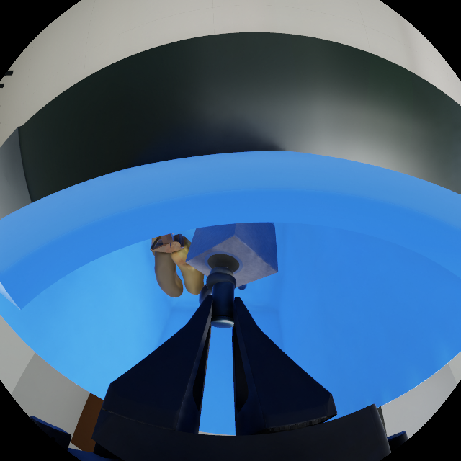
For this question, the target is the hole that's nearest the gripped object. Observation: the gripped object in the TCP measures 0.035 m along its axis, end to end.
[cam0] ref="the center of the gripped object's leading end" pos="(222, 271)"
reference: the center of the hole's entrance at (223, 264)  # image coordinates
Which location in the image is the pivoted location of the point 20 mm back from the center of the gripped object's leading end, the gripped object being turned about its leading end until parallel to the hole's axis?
(217, 300)
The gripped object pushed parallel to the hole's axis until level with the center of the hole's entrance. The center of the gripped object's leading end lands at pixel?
(223, 263)
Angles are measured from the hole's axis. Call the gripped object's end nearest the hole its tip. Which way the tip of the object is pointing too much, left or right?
It points too much to the left.
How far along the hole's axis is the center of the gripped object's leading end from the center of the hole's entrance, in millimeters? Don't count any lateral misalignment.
6.2 mm
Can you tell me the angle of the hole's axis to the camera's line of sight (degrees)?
55
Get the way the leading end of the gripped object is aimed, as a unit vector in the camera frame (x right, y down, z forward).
[0.03, -0.71, 0.71]
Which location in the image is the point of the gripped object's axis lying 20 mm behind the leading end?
(220, 300)
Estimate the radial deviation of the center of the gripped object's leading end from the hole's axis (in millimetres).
0.3
